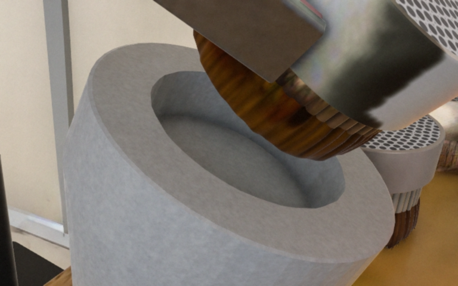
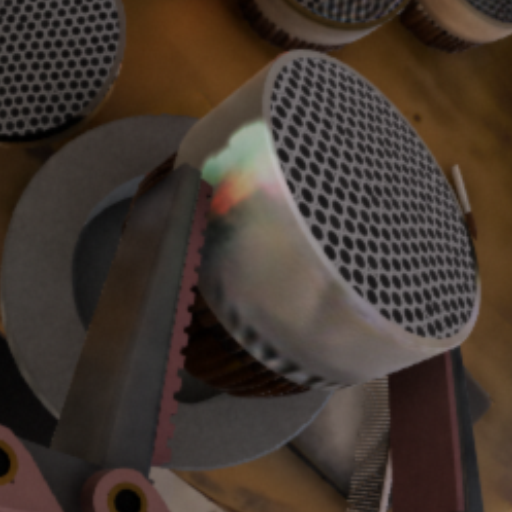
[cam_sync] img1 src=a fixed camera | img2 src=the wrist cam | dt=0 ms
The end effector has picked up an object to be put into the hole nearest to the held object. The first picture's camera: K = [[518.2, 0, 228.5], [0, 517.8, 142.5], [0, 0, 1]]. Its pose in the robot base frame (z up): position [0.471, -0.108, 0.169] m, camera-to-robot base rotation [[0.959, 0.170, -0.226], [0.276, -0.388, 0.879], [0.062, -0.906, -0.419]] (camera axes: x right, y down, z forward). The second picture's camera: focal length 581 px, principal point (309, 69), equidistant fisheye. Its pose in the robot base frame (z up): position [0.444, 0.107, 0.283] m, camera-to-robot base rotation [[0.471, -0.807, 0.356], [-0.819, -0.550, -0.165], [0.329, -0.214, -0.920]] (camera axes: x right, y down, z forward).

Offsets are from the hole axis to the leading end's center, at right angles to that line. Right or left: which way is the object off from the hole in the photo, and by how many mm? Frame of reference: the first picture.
Left, 3.2 mm

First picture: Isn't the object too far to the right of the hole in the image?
No

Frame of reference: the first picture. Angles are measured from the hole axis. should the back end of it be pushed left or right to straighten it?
left

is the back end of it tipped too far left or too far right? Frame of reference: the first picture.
right

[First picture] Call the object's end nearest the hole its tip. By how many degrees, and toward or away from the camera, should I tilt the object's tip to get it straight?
13 degrees, toward the camera.

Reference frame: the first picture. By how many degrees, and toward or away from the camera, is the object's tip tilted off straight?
13 degrees, away from the camera.

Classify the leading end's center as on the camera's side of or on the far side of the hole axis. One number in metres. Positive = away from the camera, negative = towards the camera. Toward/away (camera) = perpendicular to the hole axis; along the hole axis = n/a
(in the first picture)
-0.0030

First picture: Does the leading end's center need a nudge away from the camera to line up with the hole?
Yes

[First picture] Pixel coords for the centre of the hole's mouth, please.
(251, 131)

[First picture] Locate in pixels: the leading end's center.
(278, 68)

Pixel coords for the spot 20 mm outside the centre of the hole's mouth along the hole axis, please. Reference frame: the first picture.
(276, 89)

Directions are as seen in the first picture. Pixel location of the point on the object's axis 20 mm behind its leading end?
(319, 33)

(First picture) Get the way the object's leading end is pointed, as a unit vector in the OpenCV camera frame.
[-0.60, 0.47, 0.64]

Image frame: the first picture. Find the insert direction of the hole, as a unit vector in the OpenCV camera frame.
[-0.43, 0.77, 0.47]

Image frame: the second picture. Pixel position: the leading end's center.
(231, 275)

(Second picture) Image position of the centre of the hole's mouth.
(195, 281)

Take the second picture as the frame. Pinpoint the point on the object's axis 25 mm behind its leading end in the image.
(292, 241)

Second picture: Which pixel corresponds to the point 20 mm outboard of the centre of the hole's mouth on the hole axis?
(216, 268)

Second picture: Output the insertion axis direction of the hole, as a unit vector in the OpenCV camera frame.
[-0.49, 0.51, 0.71]

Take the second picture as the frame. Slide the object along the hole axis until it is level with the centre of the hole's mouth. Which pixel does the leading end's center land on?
(199, 294)

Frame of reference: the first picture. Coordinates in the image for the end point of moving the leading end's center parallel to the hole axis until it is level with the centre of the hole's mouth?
(242, 130)
